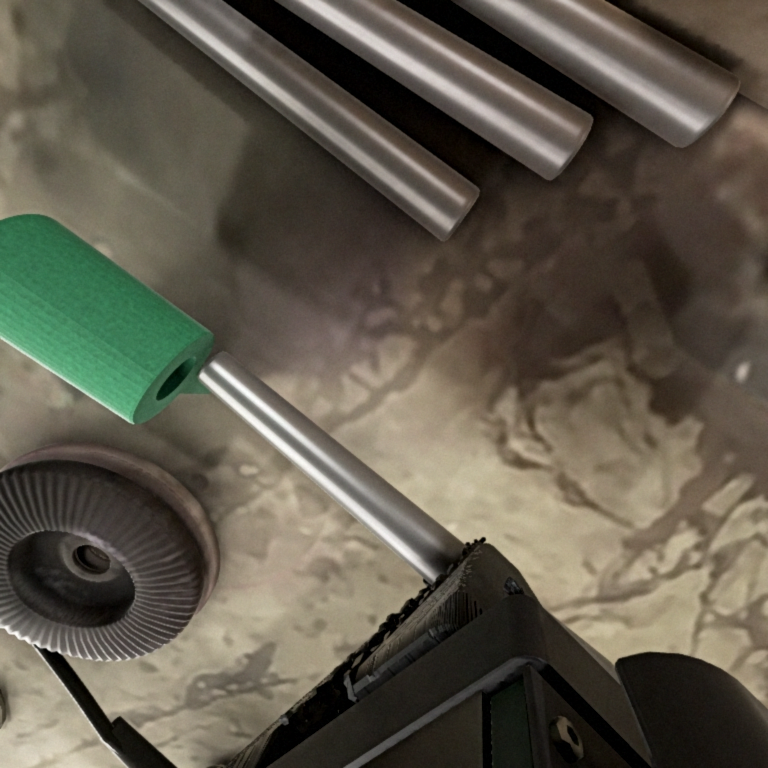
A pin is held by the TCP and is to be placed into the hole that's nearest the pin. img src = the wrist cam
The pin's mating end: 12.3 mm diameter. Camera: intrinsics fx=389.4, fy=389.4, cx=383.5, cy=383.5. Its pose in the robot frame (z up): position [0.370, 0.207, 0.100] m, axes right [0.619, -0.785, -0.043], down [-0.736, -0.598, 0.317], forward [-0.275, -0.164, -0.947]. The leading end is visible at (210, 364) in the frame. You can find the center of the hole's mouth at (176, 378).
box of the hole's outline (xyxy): [156, 356, 195, 400]
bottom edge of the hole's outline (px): (157, 400)
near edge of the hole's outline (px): (169, 375)
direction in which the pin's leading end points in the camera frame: [-0.74, -0.66, -0.11]
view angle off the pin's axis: 77°
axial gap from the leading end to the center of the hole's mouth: 3 mm
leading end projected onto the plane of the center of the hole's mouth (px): (199, 356)
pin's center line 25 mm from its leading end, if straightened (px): (286, 418)
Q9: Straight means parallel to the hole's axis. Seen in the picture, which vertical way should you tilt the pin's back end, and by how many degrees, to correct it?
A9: Up, 5°
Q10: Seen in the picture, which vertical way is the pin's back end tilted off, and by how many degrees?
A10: Down, 5°
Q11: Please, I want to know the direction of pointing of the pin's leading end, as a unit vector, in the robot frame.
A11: [0.06, 1.00, -0.07]
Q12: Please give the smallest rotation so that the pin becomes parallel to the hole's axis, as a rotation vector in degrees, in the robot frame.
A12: [4, 0, 3]
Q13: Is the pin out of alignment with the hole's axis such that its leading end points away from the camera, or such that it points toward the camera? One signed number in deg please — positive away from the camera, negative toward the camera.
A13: +2
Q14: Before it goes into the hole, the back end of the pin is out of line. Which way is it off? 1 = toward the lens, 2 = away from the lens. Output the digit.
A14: 1
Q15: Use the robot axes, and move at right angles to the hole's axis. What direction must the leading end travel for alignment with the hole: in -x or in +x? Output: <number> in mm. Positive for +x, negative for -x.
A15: -5
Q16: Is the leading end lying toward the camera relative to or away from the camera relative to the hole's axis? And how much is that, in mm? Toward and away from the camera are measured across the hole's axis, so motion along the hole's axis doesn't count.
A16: 3 mm away
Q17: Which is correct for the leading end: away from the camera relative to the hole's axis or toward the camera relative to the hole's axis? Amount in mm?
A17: 3 mm away
